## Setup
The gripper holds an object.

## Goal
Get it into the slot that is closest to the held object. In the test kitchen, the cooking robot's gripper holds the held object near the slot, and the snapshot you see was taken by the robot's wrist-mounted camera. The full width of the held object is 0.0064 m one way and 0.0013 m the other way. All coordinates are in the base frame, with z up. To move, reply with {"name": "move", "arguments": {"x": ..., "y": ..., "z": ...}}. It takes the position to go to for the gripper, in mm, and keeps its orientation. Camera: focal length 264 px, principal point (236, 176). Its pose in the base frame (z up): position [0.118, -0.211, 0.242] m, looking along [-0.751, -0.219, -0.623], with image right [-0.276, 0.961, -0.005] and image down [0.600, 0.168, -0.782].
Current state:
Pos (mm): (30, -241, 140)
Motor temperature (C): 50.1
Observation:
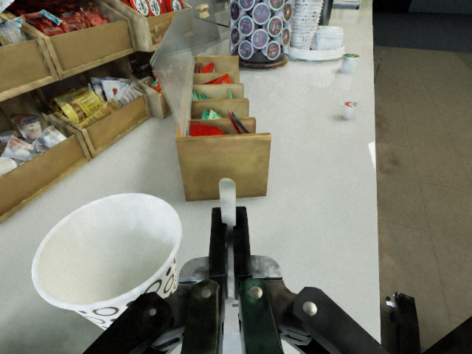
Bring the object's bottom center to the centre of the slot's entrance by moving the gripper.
{"name": "move", "arguments": {"x": 35, "y": -236, "z": 139}}
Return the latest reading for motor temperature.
50.1 C
